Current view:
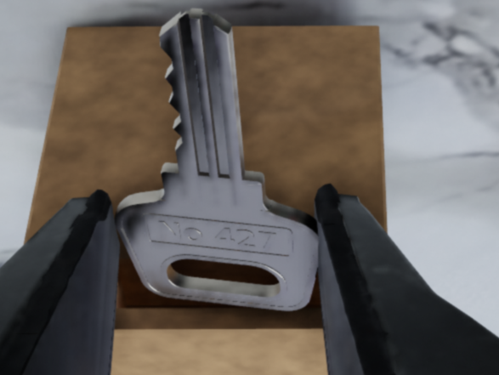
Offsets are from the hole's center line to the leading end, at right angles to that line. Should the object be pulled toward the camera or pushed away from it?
pushed

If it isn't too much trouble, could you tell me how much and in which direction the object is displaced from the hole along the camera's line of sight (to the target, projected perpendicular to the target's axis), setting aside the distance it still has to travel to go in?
4.0 mm toward the camera

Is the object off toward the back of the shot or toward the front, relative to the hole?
Toward the front

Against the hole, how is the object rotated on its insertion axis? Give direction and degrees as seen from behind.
Clockwise 8°

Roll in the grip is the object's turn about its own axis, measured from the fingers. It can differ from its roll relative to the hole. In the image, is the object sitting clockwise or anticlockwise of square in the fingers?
clockwise

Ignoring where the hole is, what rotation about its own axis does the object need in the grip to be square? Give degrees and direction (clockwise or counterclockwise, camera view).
11° counterclockwise

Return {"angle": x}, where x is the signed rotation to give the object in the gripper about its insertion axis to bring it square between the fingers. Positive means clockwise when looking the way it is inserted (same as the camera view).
{"angle": -11}
